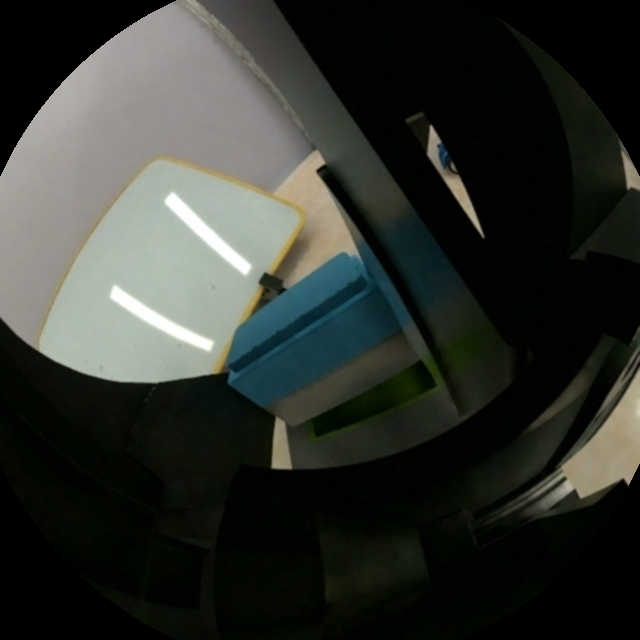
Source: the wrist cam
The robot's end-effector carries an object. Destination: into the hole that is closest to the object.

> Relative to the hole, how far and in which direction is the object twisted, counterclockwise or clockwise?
It's twisted 4° counterclockwise.
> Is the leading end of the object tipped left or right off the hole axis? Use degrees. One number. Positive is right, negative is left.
4
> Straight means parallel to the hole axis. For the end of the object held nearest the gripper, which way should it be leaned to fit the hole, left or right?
right
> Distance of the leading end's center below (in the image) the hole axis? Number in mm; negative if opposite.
-4
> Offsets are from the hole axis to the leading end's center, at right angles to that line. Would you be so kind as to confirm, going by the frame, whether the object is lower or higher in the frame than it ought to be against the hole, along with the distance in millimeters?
Higher, 4 mm
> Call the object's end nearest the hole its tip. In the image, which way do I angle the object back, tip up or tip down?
Tip up
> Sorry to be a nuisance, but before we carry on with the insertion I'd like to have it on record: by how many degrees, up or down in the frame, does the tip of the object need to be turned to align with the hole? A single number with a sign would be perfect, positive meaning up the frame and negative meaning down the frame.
+15°
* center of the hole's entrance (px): [363, 385]
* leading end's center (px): [345, 371]
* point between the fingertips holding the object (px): [311, 328]
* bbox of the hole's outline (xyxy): [305, 329, 437, 437]
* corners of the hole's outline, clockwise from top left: [305, 383], [409, 329], [437, 385], [315, 437]
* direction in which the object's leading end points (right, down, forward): [0.57, 0.66, 0.49]
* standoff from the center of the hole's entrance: 13 mm
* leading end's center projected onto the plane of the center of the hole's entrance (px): [357, 380]
